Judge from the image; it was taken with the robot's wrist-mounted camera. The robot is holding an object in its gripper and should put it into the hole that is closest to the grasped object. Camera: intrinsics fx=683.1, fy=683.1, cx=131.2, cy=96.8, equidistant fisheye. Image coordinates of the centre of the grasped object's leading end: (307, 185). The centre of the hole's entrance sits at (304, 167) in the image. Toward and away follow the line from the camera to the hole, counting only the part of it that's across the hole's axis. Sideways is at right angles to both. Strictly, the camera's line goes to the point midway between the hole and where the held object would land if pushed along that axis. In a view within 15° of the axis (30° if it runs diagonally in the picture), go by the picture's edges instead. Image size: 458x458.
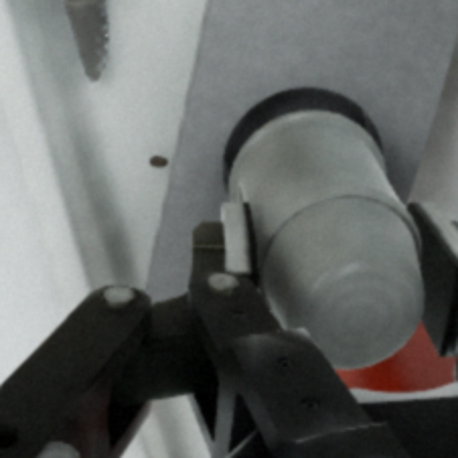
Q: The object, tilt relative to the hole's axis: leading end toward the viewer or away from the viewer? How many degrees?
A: 0 degrees
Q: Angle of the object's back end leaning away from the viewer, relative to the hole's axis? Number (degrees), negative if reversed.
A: 0
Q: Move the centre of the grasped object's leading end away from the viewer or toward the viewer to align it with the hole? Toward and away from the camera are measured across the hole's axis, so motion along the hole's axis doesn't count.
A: toward
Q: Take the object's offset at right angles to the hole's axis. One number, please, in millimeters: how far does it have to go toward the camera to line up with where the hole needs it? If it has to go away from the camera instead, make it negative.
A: +4.5 mm
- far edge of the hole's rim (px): (326, 236)
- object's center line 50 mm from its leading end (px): (340, 269)
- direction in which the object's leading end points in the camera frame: [0.09, -0.25, 0.96]
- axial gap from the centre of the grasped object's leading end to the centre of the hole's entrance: 3.2 mm
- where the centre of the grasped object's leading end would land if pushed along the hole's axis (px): (306, 181)
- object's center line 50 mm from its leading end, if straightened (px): (334, 271)
